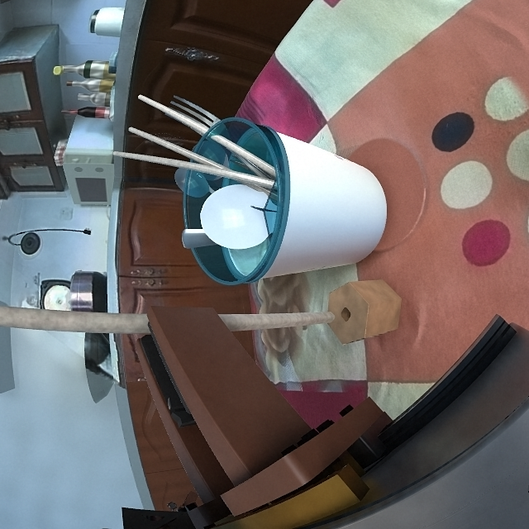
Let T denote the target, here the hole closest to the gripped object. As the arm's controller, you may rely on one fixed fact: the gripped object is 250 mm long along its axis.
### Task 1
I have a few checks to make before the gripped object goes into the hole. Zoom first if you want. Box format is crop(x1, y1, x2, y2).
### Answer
crop(290, 260, 390, 360)
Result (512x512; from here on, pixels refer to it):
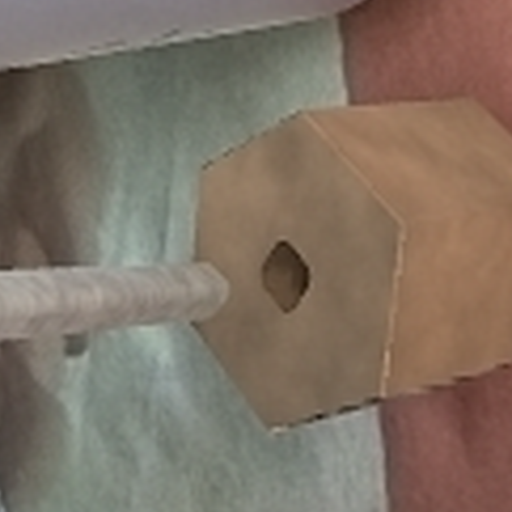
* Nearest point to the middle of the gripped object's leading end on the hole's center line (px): (178, 293)
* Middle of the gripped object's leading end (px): (207, 290)
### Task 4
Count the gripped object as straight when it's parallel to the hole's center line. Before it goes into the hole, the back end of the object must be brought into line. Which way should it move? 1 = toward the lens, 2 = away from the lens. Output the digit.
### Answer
2
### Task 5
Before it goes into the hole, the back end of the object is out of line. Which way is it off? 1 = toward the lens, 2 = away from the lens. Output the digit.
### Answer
1
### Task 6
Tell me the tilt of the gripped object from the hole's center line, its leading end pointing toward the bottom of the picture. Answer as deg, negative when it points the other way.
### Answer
2.0
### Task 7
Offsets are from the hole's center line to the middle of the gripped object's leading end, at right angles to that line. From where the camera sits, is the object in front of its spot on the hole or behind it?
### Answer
in front
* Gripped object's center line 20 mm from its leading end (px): (133, 296)
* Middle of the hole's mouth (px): (285, 276)
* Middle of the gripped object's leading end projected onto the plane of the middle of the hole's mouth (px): (314, 272)
